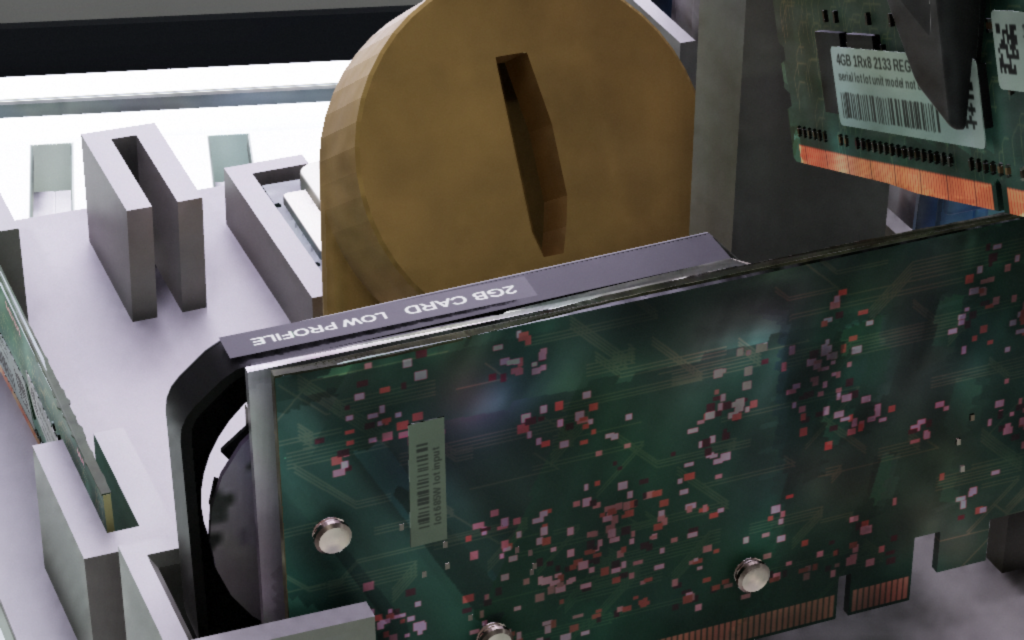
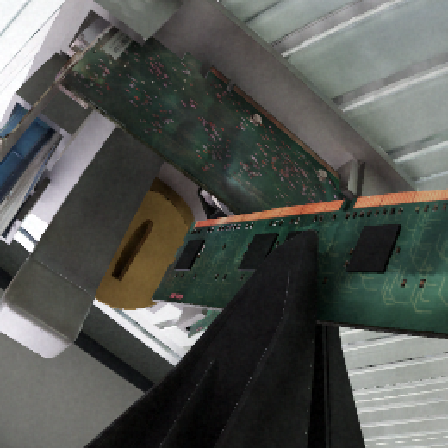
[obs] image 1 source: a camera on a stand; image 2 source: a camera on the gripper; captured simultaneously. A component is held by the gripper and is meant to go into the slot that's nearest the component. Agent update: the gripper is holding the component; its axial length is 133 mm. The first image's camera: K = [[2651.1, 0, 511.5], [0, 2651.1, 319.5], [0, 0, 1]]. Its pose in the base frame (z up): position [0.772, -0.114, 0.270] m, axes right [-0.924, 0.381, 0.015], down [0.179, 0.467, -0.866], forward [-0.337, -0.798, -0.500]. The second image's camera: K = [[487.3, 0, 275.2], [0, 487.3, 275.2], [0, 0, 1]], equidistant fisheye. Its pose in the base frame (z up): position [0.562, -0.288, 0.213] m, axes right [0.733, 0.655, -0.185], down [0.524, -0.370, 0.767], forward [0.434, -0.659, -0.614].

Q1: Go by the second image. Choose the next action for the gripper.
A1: Tilt the component's tail end 12° left and 4° down in the image, pivoting on its leading end. Shift the component 3.2 mm right. Then guide it straight in.
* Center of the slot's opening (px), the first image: [537, 154]
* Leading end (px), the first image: [783, 53]
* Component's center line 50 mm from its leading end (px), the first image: [917, 68]
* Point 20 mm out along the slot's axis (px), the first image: [577, 139]
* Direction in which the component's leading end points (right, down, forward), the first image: [-0.23, -0.13, 0.96]
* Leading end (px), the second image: [173, 261]
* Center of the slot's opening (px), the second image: [132, 248]
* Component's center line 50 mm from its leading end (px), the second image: [265, 259]
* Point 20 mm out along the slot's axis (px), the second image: [139, 250]
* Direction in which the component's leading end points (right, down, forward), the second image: [-0.63, -0.01, 0.77]
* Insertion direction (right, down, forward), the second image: [-0.46, -0.09, 0.88]
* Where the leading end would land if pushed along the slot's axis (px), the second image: [126, 249]
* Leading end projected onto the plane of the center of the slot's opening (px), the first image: [548, 140]

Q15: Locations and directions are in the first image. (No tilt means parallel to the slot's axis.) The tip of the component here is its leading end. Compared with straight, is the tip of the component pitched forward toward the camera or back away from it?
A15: The tip is pitched back away from the camera.

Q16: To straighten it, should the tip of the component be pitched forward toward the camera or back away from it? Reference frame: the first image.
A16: The tip should be pitched forward toward the camera.
